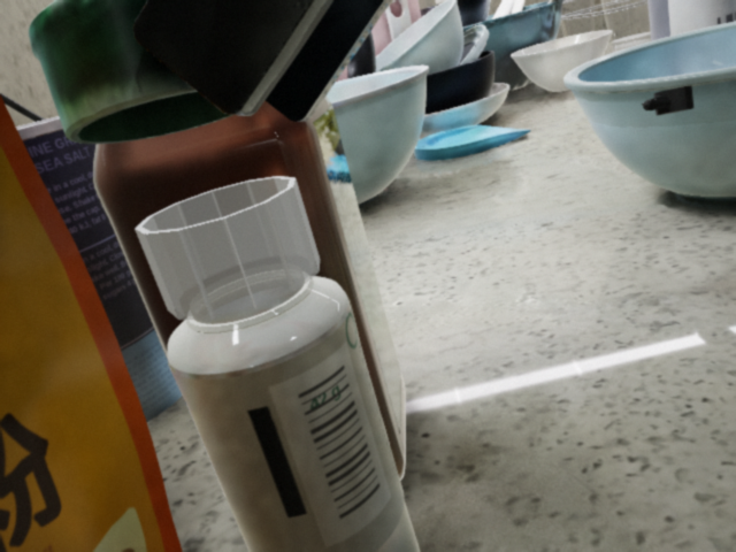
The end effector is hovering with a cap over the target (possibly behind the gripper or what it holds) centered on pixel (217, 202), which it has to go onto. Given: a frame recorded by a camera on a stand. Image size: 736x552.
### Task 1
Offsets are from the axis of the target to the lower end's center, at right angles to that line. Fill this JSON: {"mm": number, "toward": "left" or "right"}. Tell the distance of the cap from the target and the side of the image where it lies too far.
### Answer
{"mm": 3, "toward": "left"}
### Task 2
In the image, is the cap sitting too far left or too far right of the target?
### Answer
Left
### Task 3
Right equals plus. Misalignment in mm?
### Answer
-3 mm
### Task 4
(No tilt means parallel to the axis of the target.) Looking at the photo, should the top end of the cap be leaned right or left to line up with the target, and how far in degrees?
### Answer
Left, 2°
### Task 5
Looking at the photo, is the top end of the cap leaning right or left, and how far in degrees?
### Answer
Right, 2°
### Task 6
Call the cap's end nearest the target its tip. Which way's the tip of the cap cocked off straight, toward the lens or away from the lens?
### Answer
Toward
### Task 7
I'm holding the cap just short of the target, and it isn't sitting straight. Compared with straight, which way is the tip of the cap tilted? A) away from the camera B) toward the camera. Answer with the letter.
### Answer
B
